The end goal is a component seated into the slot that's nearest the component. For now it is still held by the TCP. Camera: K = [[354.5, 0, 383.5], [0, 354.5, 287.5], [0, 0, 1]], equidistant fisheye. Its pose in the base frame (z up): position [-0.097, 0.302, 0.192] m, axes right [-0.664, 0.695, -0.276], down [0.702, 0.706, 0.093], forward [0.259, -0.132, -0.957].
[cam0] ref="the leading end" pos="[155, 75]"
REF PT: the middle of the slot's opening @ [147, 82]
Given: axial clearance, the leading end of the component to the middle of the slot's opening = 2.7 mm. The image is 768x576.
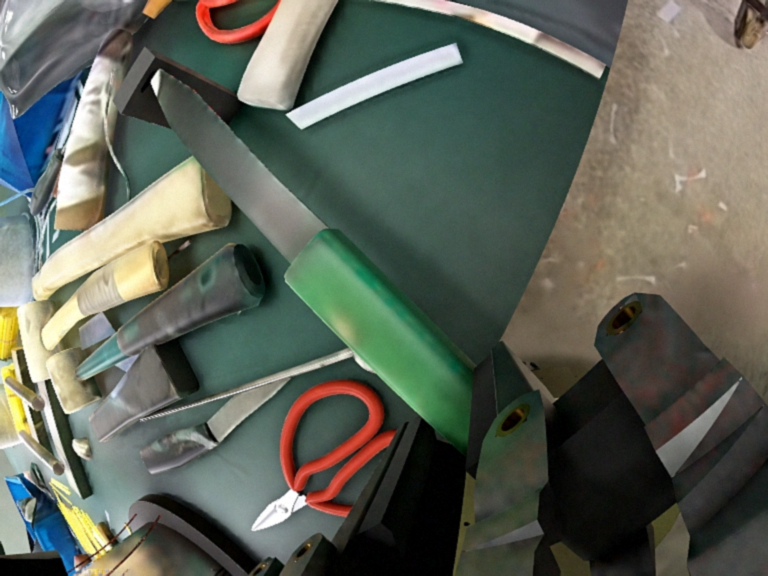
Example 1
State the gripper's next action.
Tilt the component's tail end 3 deg toward the camera, pivoting on its leading end. Move the component 4.8 mm left and 1.4 mm away from the camera. Then push it straight in.
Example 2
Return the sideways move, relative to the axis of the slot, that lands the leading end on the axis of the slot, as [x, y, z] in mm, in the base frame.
[5.0, 0.0, 0.4]
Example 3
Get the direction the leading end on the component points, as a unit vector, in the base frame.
[0.00, -1.00, 0.06]
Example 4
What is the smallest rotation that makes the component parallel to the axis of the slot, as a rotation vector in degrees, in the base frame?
[3, 0, 0]
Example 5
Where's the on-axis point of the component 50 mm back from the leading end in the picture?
[202, 124]
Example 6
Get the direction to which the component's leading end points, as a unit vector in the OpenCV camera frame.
[-0.71, -0.70, 0.07]
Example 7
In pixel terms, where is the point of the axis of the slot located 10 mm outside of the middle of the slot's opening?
[154, 89]
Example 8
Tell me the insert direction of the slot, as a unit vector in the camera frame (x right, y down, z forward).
[-0.70, -0.71, 0.13]
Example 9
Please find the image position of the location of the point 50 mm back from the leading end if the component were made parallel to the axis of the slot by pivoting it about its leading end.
[197, 122]
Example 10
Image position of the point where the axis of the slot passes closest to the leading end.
[149, 84]
